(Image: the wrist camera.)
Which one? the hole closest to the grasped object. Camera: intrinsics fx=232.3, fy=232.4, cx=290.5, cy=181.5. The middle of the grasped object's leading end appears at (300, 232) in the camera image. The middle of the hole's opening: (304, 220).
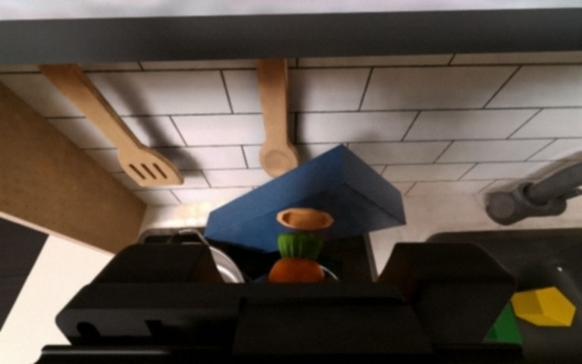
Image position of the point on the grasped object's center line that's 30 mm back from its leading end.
(297, 279)
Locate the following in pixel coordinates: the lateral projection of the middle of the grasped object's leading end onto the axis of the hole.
(303, 233)
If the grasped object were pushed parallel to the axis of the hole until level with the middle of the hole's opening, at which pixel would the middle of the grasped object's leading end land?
(301, 219)
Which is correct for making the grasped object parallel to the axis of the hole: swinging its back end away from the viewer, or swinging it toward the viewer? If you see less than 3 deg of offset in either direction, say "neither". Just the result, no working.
Toward
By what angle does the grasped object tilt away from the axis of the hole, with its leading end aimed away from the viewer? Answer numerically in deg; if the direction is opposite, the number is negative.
-5
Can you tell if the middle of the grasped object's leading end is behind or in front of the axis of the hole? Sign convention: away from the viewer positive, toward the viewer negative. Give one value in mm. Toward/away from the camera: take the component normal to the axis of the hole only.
-1.4
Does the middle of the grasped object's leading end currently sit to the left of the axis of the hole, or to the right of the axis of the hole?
Left
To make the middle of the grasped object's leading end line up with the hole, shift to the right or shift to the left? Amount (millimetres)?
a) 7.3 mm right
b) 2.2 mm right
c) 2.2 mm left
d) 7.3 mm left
b
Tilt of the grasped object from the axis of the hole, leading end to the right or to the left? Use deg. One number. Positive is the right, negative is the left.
+1
